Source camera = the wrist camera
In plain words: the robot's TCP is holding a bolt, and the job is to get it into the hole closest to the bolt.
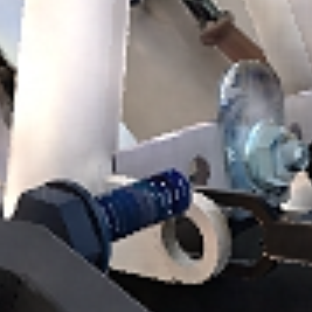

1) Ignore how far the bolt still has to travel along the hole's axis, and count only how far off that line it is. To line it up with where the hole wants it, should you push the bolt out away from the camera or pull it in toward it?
Push out
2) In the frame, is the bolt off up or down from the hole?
up
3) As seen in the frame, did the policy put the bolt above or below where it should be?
Above
